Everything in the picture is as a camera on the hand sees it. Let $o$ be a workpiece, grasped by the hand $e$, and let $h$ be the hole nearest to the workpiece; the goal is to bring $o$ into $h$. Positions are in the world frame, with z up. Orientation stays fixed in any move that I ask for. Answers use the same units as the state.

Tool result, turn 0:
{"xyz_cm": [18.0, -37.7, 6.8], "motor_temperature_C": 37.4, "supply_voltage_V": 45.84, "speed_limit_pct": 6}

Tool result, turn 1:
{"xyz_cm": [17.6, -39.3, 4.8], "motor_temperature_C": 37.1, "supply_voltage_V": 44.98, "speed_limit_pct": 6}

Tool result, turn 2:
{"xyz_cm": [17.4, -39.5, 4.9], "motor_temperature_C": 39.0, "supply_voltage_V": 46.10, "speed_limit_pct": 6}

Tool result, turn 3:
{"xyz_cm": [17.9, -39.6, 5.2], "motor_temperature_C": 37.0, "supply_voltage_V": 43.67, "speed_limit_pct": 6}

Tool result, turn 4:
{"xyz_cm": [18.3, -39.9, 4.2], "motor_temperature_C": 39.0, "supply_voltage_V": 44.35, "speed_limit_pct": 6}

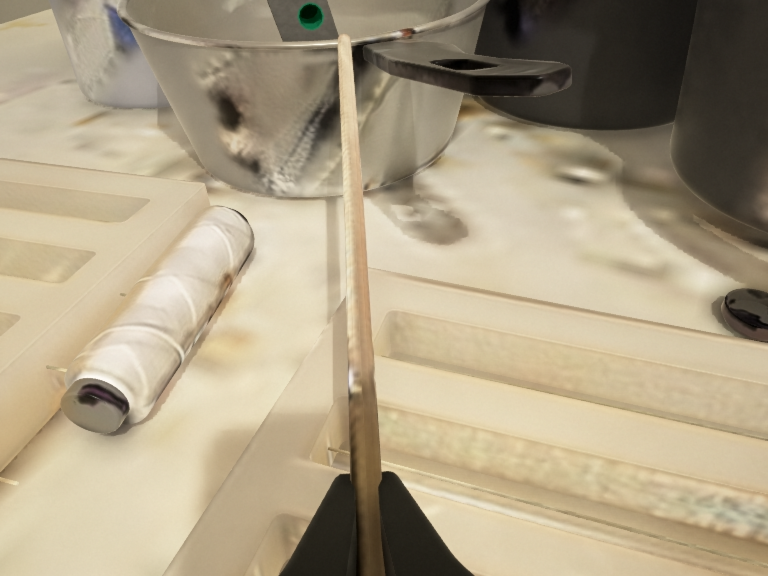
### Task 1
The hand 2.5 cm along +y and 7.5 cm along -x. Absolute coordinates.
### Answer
[10.8, -37.4, 4.2]
